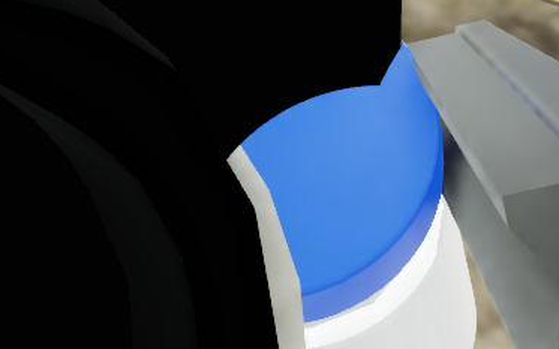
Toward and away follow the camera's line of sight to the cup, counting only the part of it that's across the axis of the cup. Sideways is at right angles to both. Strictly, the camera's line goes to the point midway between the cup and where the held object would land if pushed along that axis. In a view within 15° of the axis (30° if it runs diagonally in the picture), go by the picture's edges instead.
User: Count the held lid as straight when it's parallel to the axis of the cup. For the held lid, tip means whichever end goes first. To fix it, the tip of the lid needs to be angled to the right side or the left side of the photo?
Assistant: It needs to be angled to the right side.
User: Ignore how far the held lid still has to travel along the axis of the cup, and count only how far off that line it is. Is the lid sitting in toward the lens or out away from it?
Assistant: out
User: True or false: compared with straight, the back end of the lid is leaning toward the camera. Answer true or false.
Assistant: true
